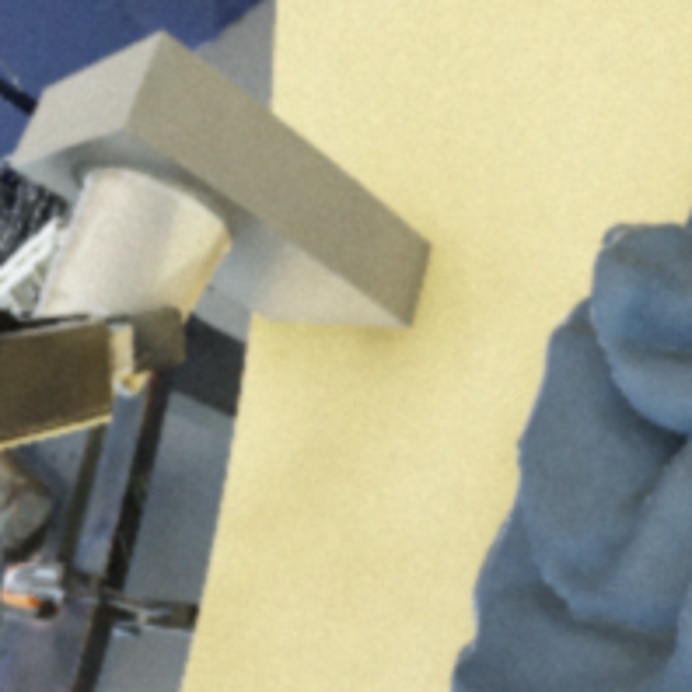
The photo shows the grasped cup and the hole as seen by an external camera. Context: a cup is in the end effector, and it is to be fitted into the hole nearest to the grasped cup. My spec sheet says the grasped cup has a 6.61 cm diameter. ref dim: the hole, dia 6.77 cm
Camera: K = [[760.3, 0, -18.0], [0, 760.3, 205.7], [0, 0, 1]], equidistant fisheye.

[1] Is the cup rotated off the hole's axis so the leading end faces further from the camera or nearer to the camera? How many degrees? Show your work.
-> If it were straight, the cup would be seen about 71° from end-on
It's seen about 69° from end-on
Its rear end leans 71 - 69 = 2° nearer to the camera, so its leading end points further from the camera
Answer: 2° further

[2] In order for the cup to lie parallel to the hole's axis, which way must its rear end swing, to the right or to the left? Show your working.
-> Leading end at [158, 213]
30 mm back along its center line: [126, 276]
If it were straight, that would be at [131, 279]
The difference has a component of 6.0 px to the left
At about 2.5 px/mm, that's 6.0 / 2.5 = 2.4 mm
Its rear end leans asin(2.4 / 30) = 5° that way, so its leading end points to the right
Answer: right

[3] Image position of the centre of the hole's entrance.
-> [152, 204]

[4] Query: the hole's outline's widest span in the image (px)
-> 159

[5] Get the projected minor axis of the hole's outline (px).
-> 51

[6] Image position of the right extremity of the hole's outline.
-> [226, 234]

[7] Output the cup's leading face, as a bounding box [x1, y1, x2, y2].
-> [86, 165, 231, 255]

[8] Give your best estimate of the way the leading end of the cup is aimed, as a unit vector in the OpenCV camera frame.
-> [0.49, -0.83, 0.27]

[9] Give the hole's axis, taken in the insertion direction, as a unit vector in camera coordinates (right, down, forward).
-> [0.41, -0.88, 0.24]

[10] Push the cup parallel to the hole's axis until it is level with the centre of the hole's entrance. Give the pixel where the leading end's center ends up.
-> [163, 200]
